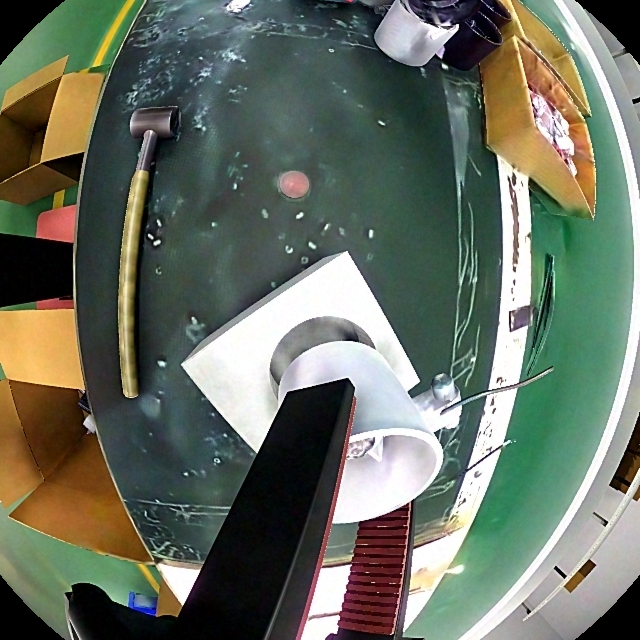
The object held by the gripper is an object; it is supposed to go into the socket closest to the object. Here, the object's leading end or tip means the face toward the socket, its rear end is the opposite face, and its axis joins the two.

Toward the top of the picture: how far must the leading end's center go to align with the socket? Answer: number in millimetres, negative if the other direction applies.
7

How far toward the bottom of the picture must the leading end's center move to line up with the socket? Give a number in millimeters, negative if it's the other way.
-7

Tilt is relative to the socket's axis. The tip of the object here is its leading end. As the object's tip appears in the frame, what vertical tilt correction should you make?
Tip tilted down

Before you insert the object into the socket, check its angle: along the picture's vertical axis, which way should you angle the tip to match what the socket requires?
Down

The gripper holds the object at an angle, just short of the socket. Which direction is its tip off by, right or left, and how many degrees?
Right, 3.4 degrees
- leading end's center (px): (336, 391)
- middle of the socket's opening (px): (326, 371)
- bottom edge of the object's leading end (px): (333, 431)
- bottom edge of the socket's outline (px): (325, 421)
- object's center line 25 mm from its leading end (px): (347, 427)
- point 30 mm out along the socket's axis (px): (342, 395)
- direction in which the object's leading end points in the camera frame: [-0.14, -0.39, 0.91]
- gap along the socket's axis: 11 mm
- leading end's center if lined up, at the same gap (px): (331, 379)
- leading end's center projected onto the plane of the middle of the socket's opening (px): (331, 383)
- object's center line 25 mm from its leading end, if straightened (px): (352, 415)
